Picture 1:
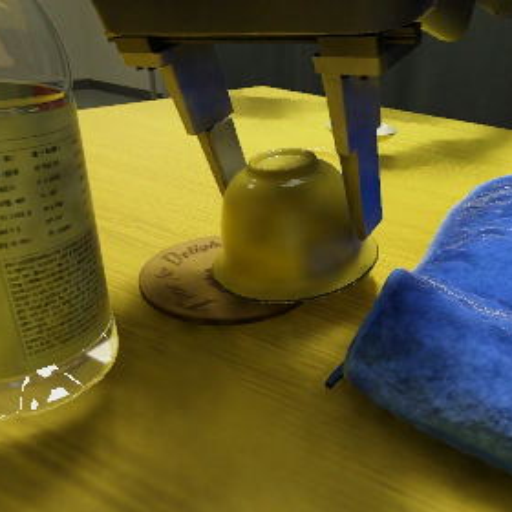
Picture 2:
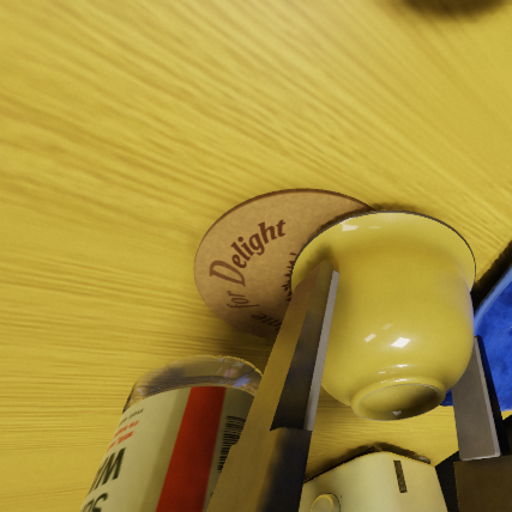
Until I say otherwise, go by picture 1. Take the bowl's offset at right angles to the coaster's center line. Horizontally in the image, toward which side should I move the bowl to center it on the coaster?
The left.

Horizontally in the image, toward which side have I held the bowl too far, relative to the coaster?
The right.

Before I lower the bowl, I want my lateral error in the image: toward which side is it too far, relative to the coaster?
The right.

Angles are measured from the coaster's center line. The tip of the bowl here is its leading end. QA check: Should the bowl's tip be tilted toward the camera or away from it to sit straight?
The tip should be tilted 2° toward the camera.

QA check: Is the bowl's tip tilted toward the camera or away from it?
The tip is tilted 2° away from the camera.

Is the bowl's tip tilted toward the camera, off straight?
No.

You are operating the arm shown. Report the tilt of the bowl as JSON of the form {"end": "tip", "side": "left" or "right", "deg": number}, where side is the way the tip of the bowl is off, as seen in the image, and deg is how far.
{"end": "tip", "side": "right", "deg": 9}

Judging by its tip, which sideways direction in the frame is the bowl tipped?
Right
